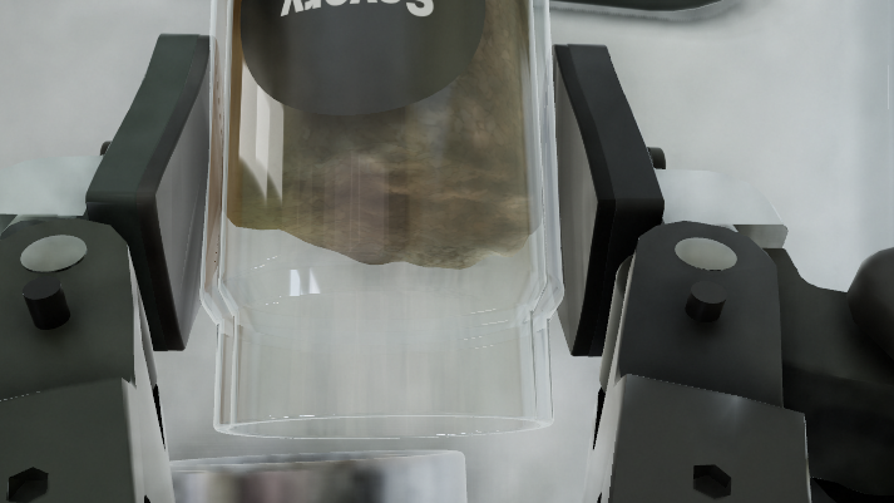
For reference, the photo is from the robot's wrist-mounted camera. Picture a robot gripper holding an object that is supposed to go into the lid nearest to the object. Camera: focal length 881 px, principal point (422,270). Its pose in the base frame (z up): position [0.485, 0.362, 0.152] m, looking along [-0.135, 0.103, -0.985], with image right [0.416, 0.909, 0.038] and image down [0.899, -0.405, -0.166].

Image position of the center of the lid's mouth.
(309,456)

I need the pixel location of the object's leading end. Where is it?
(385,429)

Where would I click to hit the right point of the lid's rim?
(446,451)

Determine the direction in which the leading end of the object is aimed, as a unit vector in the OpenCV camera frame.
[0.02, 0.97, -0.24]

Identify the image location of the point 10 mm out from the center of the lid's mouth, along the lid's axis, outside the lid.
(308,386)

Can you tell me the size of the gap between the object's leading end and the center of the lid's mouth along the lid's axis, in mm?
3.5

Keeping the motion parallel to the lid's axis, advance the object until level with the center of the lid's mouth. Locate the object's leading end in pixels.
(386,460)

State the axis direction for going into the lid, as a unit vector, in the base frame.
[0.92, -0.38, 0.01]

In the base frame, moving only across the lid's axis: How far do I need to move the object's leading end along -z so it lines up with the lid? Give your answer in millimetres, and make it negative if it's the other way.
+25.8

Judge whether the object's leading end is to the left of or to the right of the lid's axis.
Right

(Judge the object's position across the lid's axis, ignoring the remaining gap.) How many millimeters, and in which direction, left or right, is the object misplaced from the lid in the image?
9.8 mm, right

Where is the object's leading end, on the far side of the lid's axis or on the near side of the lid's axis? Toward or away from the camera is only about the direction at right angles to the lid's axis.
Near side

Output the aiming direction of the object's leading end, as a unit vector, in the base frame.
[0.91, -0.40, 0.08]

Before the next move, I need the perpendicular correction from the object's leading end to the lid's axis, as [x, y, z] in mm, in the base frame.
[-4.1, -10.4, -25.8]

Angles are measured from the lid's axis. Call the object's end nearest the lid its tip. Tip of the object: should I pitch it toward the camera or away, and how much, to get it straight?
Away, 3.9°

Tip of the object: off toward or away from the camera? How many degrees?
Toward, 3.9°

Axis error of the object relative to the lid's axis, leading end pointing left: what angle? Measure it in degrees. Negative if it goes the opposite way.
+1.3

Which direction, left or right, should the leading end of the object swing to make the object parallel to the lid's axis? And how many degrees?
1.3° right

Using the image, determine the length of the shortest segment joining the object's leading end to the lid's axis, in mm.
28.1
